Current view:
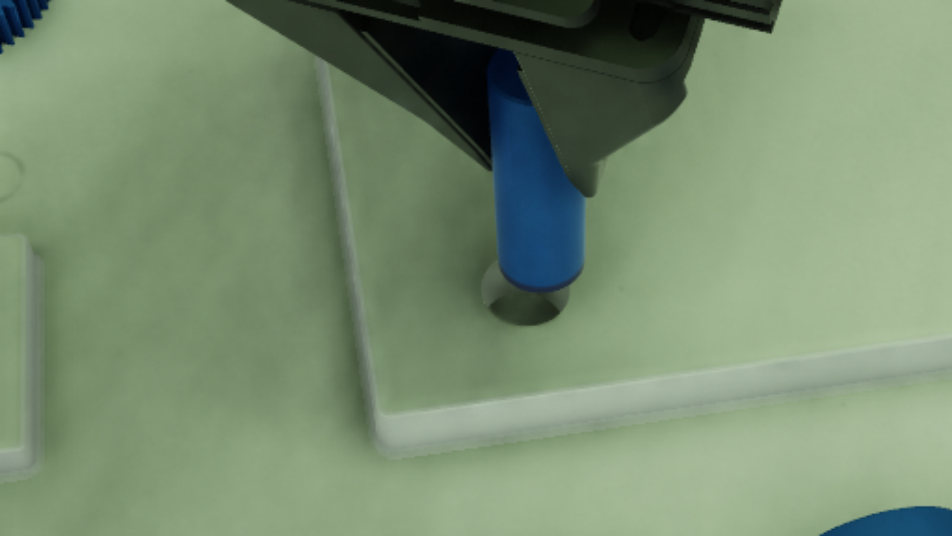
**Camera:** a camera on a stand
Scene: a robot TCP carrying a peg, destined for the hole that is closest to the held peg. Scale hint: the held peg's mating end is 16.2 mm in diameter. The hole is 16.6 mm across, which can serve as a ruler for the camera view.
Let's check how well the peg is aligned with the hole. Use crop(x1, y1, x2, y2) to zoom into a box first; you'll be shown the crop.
crop(410, 90, 750, 430)
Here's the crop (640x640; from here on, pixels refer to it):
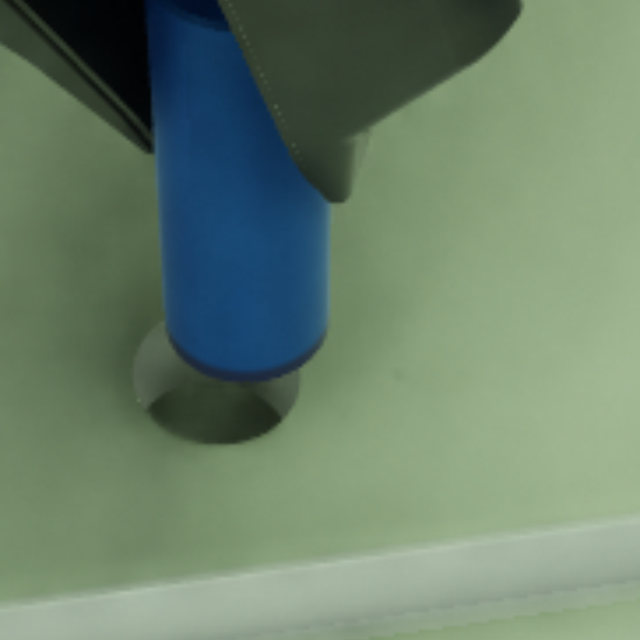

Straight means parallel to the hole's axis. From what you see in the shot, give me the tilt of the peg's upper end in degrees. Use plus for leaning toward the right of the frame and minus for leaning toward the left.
-4°

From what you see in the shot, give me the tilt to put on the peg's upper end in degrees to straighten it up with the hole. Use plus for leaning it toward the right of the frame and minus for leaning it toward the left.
4°

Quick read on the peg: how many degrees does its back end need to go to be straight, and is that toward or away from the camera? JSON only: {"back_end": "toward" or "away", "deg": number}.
{"back_end": "toward", "deg": 2}

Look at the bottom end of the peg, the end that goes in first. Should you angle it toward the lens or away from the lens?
away

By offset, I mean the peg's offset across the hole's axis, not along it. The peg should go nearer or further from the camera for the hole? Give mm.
Further, 1.3 mm.

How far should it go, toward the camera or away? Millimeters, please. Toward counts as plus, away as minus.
-1.3 mm
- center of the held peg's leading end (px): [247, 320]
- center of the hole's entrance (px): [216, 374]
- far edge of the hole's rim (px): [221, 307]
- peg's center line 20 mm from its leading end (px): [242, 186]
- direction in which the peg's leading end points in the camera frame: [0.06, 0.62, 0.78]
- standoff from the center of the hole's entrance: 11.5 mm
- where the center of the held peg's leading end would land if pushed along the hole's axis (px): [241, 386]
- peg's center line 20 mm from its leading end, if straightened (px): [257, 194]
